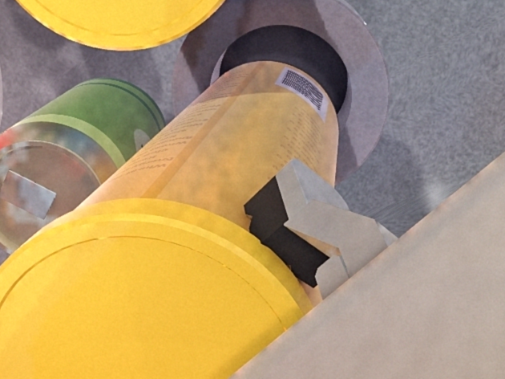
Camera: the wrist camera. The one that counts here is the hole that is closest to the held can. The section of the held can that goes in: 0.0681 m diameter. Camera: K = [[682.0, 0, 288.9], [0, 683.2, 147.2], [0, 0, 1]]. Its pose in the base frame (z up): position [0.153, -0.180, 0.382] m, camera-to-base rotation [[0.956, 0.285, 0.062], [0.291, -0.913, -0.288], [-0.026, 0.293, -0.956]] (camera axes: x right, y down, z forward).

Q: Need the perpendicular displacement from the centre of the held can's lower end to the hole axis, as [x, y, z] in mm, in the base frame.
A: [1.8, 12.2, 0.0]

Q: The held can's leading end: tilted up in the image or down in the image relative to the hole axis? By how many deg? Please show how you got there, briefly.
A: Leading end at (267, 131)
50 mm back along its center line: (252, 161)
If it were straight, that would be at (260, 164)
The difference has a component of 2.6 px up in the image
At about 2.35 px/mm, that's 2.6 / 2.35 = 1.1 mm
Its rear end leans asin(1.1 / 50) = 1° that way, so its leading end points down in the image
Answer: down, 1°

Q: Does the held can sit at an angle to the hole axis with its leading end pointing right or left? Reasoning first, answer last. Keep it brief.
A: Leading end at (267, 131)
50 mm back along its center line: (252, 161)
If it were straight, that would be at (260, 164)
The difference has a component of 8.1 px left
At about 2.47 px/mm, that's 8.1 / 2.47 = 3.3 mm
Its rear end leans asin(3.3 / 50) = 4° that way, so its leading end points right
Answer: right

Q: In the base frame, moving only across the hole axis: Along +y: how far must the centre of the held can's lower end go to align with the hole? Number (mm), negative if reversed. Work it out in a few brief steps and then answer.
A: Move right ≈ 5.3 mm, along [0.96, 0.29, 0.00]
Move down in the image ≈ -11.1 mm, along [0.29, -0.96, 0.00]
y: 5.3 × 0.29 + -11.1 × -0.96 = 12.2 mm
Answer: 12.2

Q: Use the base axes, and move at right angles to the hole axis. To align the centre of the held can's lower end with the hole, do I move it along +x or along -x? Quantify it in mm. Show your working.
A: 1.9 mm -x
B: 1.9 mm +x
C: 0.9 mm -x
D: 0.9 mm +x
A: Move right ≈ 5.3 mm, along [0.96, 0.29, 0.00]
Move down in the image ≈ -11.1 mm, along [0.29, -0.96, 0.00]
x: 5.3 × 0.96 + -11.1 × 0.29 = 1.9 mm
Answer: B

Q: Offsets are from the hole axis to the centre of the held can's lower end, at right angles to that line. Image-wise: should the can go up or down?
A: Up

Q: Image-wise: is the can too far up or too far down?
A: Too far down

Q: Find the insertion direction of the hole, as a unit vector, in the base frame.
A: [0.00, 0.00, -1.00]
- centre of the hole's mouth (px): (280, 96)
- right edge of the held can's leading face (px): (339, 132)
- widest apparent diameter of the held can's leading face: 143 px
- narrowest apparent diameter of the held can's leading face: 137 px
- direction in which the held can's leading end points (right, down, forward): [0.09, -0.27, 0.96]

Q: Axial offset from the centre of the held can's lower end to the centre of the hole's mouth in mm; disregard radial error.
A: Unclear when looking along the axis: probably 4 to 39 mm. A side view would help.
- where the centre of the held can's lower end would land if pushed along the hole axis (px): (270, 118)
